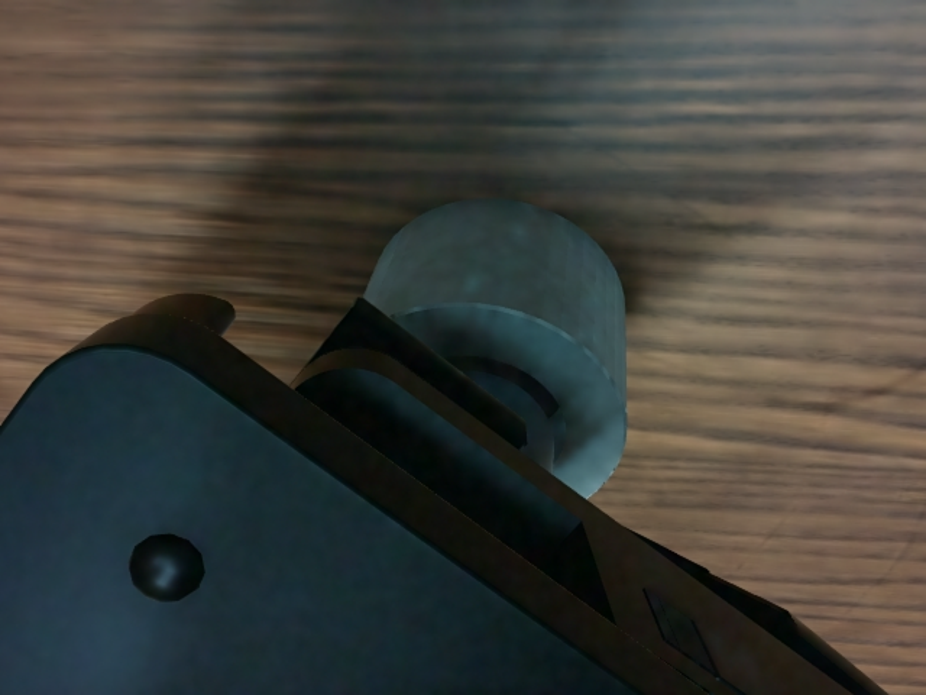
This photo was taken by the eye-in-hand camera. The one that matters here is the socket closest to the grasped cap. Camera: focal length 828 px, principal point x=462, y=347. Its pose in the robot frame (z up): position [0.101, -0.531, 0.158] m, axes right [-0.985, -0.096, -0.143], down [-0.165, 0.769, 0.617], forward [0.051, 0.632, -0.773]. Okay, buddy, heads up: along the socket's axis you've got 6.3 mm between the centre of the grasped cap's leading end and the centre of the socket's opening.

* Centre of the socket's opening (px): x=473, y=427
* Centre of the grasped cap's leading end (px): x=470, y=443
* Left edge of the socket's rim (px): x=383, y=409
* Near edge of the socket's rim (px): x=486, y=358
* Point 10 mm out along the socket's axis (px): x=466, y=463
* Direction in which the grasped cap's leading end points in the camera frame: [0.13, -0.46, 0.88]
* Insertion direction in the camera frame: [0.14, -0.62, 0.77]
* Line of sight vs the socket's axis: 44.6°
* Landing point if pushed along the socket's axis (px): x=474, y=421
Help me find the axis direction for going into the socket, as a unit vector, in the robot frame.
[0.00, 0.00, -1.00]
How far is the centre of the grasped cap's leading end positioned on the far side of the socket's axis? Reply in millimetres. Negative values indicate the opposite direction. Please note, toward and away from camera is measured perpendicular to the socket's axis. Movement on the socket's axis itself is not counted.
-1.8
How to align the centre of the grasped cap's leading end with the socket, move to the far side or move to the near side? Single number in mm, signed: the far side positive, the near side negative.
+1.8
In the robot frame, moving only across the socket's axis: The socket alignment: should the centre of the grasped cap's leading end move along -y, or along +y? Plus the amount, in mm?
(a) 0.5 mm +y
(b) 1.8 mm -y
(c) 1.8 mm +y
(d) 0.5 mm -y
c
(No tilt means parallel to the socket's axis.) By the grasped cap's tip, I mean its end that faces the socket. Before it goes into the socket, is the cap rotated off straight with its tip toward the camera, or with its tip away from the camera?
It's rotated with its tip away from the camera.
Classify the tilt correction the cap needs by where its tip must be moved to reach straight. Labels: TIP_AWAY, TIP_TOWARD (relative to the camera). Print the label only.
TIP_TOWARD
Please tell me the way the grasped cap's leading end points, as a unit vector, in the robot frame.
[0.00, 0.19, -0.98]
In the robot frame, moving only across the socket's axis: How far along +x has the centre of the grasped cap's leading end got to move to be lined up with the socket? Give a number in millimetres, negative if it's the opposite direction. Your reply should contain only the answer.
0.0
